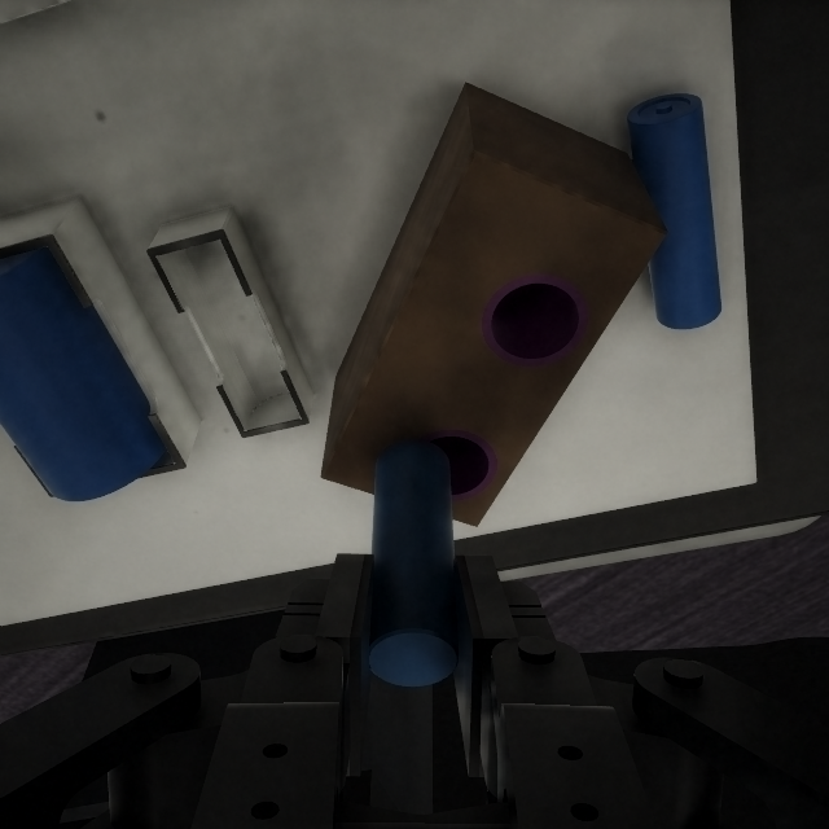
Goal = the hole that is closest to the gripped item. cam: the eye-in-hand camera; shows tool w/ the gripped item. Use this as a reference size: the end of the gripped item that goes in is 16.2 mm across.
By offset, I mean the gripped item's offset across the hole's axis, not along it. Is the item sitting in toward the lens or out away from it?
in

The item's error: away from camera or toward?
Toward the camera.

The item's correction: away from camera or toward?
Away from the camera.

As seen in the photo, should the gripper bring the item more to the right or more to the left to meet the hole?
It should bring it more to the right.

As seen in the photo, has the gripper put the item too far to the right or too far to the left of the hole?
It has put it too far to the left.

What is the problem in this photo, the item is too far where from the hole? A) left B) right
A
